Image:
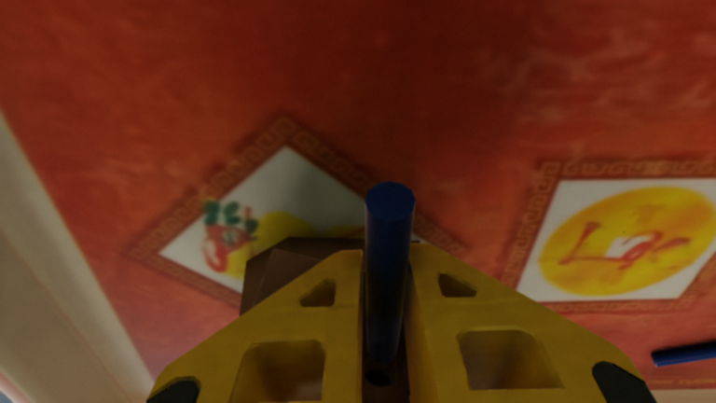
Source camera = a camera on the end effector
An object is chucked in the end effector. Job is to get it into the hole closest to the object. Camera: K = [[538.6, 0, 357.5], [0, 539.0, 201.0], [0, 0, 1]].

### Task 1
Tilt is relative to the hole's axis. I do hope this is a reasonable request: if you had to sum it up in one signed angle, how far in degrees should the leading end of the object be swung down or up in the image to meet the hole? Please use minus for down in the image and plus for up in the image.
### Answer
+7°
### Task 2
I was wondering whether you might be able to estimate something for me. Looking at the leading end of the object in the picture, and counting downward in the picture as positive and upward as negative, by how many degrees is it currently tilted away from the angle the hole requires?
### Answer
+7°
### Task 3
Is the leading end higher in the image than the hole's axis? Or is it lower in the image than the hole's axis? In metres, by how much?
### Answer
0.0036 m higher
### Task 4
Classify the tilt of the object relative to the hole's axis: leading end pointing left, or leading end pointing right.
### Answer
Right
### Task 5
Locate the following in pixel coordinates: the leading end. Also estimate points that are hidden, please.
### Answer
[382, 349]
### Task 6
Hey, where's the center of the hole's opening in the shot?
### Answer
[380, 368]
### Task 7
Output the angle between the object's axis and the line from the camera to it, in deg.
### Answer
21
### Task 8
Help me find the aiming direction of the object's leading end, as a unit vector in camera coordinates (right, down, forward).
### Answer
[0.02, 0.59, 0.80]
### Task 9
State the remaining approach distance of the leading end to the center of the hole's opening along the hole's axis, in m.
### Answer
Hard to tell when looking along the axis: roughly 0.0000 to 0.0080 m. A side view would settle it.
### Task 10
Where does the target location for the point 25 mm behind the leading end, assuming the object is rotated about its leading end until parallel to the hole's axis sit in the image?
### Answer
[392, 312]
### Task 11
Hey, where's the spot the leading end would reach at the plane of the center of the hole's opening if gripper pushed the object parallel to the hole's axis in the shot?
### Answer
[381, 351]
